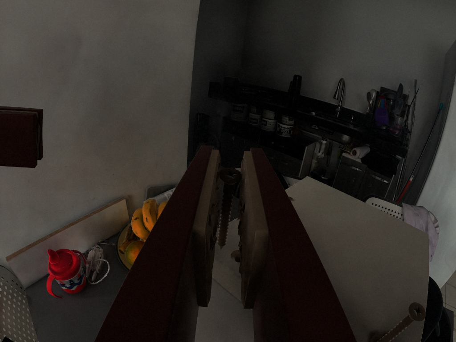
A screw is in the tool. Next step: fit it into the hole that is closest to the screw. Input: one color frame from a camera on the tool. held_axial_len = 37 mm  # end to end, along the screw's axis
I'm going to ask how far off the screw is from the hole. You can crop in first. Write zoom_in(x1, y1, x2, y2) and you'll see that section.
zoom_in(160, 170, 290, 300)
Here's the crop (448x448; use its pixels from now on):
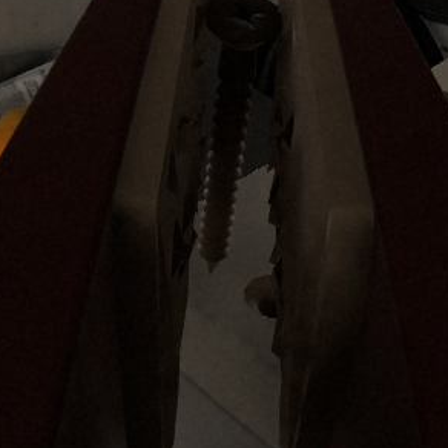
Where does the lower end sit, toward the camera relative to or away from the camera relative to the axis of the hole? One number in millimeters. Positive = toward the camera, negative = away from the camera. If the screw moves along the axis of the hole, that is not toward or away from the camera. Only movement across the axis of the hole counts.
3.0
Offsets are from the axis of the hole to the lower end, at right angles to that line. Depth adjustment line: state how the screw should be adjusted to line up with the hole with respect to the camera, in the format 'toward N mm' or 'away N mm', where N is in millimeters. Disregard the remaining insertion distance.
away 3.0 mm
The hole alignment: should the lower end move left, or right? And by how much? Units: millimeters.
Right, 8.1 mm
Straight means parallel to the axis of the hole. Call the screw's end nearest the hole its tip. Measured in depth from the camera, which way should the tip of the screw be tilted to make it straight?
Toward the camera
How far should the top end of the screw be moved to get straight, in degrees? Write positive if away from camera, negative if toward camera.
+6.6°
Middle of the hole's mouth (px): (274, 296)
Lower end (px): (209, 275)
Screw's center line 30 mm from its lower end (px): (236, 74)
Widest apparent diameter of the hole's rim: 52 px
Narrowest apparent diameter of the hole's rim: 37 px
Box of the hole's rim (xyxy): [249, 278, 300, 315]
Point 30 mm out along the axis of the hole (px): (315, 95)
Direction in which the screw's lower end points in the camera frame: [-0.10, 0.84, 0.53]
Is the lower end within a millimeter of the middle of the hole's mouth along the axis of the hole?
No
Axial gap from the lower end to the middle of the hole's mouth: 5.1 mm
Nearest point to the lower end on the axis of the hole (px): (280, 268)
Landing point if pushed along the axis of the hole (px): (206, 303)
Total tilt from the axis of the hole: 6.7°
